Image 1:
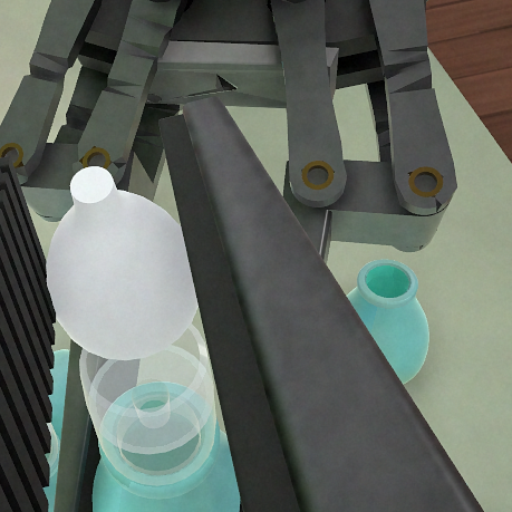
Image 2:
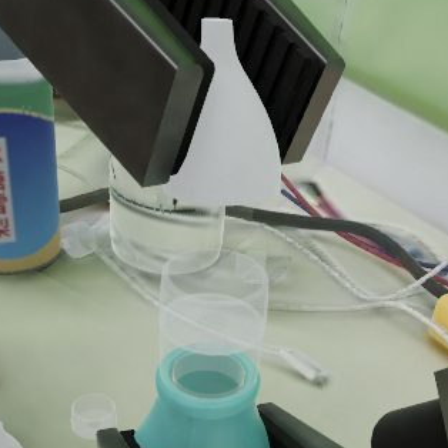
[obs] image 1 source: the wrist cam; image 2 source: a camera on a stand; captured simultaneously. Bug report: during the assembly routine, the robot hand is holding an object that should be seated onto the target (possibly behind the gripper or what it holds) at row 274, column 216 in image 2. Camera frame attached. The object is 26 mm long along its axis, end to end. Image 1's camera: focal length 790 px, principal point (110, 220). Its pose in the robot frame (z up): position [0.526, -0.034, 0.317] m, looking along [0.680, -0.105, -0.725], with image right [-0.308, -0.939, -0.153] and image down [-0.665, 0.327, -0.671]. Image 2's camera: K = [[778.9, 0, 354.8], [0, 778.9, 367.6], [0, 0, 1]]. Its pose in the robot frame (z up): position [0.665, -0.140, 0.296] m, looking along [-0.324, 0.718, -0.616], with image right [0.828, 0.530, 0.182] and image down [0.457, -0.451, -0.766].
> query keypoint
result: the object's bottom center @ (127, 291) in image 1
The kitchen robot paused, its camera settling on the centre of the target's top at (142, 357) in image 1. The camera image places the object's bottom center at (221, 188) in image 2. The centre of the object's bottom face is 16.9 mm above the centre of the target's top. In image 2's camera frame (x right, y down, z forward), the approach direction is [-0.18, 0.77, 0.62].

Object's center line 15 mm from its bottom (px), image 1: (109, 235)
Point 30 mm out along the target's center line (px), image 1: (111, 222)
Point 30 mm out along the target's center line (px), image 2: (229, 114)
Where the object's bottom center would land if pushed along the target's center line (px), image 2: (214, 272)
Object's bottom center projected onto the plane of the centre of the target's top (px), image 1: (143, 360)

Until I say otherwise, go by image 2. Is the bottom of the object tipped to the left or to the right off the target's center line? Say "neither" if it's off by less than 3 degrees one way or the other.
Right

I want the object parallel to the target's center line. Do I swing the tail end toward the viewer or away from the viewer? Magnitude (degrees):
10 degrees toward

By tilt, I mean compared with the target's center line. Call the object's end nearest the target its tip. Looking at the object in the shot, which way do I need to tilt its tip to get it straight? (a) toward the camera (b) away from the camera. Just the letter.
b

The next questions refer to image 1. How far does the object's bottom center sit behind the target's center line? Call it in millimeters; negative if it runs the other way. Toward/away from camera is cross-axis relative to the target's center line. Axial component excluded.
-0.4
